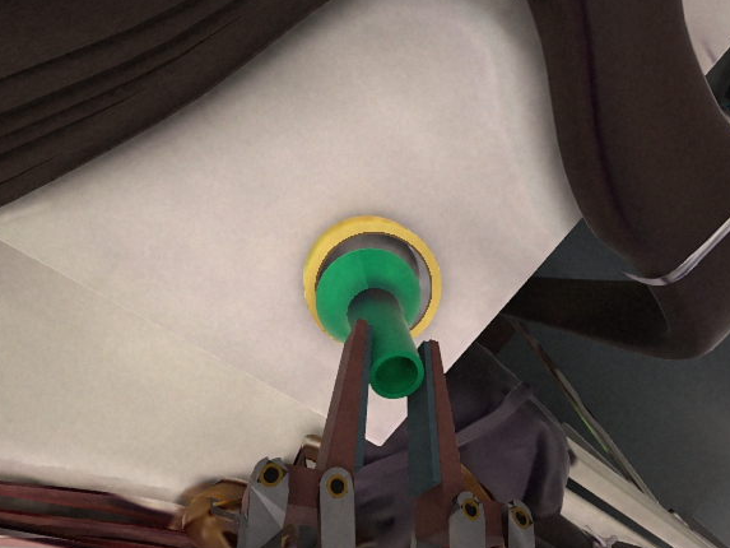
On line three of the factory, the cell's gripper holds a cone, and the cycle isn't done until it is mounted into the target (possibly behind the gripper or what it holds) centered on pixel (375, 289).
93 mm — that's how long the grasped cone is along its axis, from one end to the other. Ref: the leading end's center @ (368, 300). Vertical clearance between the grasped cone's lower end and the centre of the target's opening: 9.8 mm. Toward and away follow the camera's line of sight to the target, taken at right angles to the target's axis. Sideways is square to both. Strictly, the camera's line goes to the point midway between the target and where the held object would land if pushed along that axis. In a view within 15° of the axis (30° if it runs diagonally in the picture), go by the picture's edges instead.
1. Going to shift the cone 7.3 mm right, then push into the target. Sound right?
Yes. It's already straight, so go ahead.
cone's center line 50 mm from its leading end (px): (380, 333)
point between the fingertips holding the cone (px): (390, 347)
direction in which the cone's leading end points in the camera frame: [-0.15, -0.34, 0.93]
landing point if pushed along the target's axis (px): (366, 295)
